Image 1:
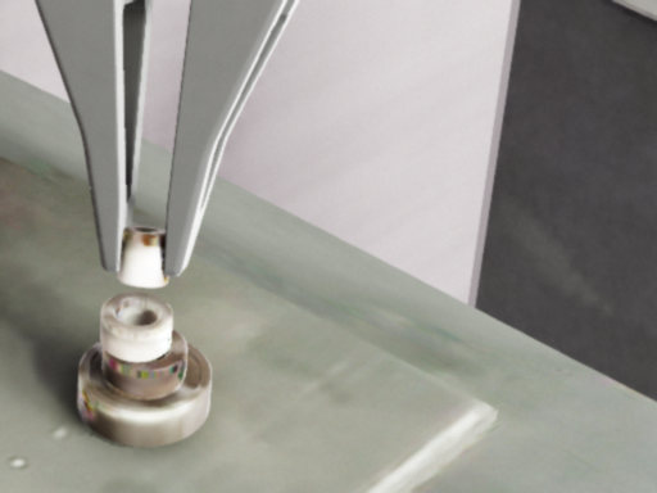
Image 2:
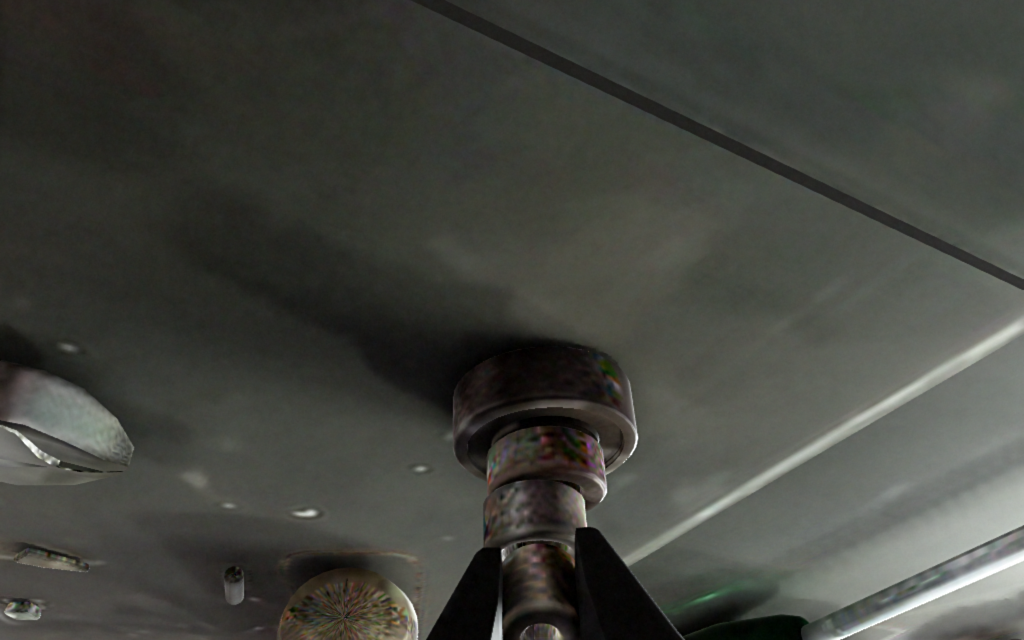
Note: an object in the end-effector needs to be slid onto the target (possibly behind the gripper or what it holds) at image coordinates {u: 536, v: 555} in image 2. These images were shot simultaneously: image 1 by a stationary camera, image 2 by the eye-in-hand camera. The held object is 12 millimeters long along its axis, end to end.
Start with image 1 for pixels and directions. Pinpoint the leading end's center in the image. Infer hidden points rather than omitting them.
(142, 283)
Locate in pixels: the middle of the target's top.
(137, 310)
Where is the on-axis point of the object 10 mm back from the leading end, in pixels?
(146, 239)
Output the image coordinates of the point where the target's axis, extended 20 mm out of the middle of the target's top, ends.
(141, 236)
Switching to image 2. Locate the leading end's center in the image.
(538, 570)
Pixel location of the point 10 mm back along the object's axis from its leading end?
(541, 625)
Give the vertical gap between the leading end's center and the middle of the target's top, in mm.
4
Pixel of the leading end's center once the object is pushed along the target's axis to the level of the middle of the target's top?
(537, 543)
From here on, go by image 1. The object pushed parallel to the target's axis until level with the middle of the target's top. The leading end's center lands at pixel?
(141, 298)
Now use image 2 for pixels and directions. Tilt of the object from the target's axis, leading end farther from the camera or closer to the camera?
farther
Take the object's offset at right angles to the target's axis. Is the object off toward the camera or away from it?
toward
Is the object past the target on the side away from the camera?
No
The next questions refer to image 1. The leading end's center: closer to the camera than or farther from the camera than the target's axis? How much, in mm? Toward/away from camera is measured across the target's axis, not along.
5 mm farther
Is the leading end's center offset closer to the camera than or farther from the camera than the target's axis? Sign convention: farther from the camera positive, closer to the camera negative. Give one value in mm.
5
